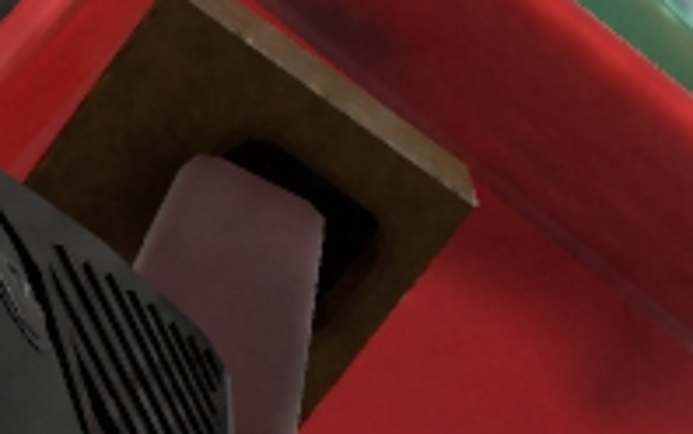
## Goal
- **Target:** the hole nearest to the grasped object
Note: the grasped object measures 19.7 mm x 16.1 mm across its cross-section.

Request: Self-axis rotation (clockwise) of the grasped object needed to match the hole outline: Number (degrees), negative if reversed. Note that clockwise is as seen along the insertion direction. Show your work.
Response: Across its leading end, its midline runs from [165, 199] to [306, 269]
Matched to the hole, that would run from [171, 188] to [299, 280]
So it's rolled about 10° counterclockwise
Answer: 10
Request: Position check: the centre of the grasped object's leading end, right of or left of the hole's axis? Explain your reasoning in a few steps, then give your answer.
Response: Leading end at [235, 234], hole at [277, 240]
Gap along the axis ≈ 0.5 mm
Pushed straight in, it lands at [236, 233]
Its miss has a component of 41.6 px left
Scale that way ≈ 8.01 px/mm
Offset = 41.6 / 8.01 = 5.2 mm
Answer: left
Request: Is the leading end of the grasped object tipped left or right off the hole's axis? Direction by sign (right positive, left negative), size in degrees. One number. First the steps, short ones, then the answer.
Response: Leading end at [235, 234]
30 mm back along its center line: [211, 317]
If it were straight, that would be at [222, 319]
The difference has a component of 11.6 px left
At about 9.29 px/mm, that's 11.6 / 9.29 = 1.2 mm
Its back end leans asin(1.2 / 30) = 2° that way, so its leading end points right
Answer: 2
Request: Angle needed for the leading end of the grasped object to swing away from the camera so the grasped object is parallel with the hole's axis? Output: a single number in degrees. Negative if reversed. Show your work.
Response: Leading end at [235, 234]
30 mm back along its center line: [211, 317]
If it were straight, that would be at [222, 319]
The difference has a component of 0.7 px toward the camera
At about 8.77 px/mm, that's 0.7 / 8.77 = 0.1 mm
Its back end leans asin(0.1 / 30) = 0° that way
Answer: 0
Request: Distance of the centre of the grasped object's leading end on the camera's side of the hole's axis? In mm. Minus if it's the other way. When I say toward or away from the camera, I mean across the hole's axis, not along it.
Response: 0.2
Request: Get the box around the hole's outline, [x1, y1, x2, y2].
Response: [169, 141, 385, 335]
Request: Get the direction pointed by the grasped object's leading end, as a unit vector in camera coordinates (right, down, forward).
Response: [0.07, -0.22, 0.97]
